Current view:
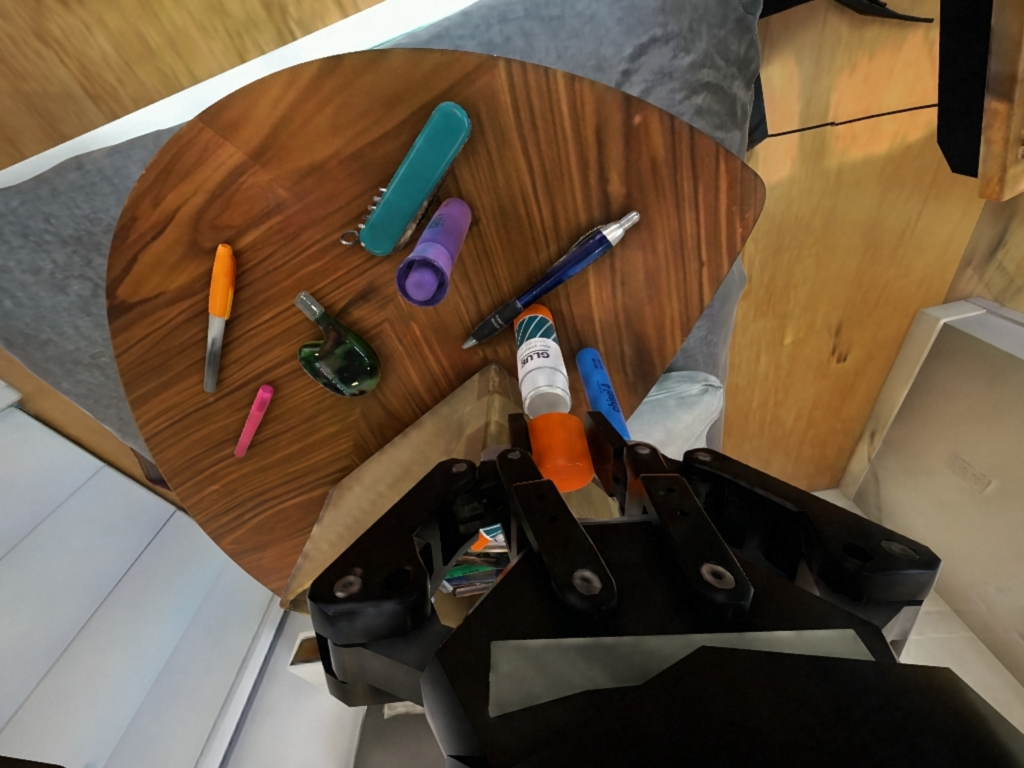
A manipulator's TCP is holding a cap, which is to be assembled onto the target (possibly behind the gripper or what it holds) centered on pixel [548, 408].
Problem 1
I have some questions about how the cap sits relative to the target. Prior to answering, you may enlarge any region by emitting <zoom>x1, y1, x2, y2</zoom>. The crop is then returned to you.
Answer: <zoom>480, 340, 640, 500</zoom>
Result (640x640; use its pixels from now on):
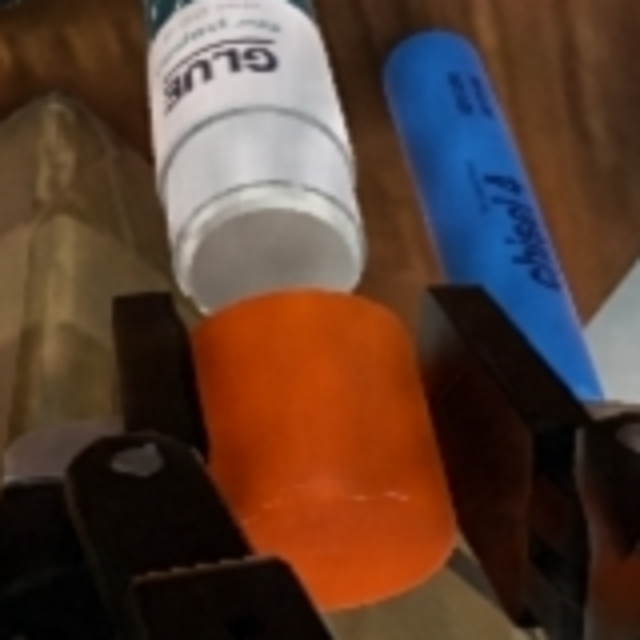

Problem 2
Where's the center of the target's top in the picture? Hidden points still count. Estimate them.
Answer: (273, 272)

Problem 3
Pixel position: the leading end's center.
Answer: (291, 358)

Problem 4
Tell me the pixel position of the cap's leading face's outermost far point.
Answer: (300, 421)

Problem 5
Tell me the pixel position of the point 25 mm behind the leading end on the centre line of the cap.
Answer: (323, 557)

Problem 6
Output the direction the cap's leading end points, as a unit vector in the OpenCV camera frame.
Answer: [-0.06, -0.75, 0.66]

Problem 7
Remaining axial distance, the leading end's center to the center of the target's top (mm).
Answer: 17.4 mm

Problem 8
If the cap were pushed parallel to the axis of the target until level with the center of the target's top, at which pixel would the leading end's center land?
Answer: (275, 263)

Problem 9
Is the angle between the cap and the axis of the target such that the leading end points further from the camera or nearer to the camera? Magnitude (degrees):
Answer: nearer, 13°

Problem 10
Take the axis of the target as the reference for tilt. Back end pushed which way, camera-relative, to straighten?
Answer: Toward the camera.
